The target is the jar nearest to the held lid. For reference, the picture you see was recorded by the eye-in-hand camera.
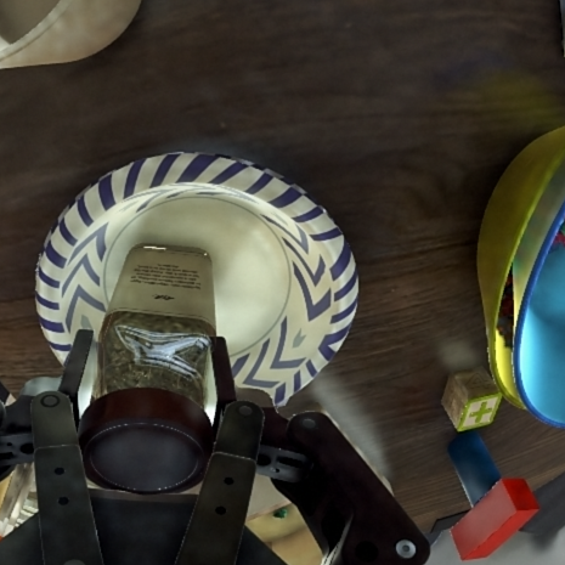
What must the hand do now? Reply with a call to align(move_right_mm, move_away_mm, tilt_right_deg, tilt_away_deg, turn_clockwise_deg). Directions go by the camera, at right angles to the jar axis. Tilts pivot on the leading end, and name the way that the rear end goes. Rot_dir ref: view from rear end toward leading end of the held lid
align(-0.2, 0.5, -4, -2, 0)
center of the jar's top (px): [146, 420]
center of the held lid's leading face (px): [145, 432]
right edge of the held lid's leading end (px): [211, 437]
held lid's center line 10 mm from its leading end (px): [144, 457]
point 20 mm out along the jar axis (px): [139, 466]
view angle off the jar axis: 46.0°
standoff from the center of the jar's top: 6.2 mm
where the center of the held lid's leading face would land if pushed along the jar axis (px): [147, 419]
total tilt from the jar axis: 4.8°
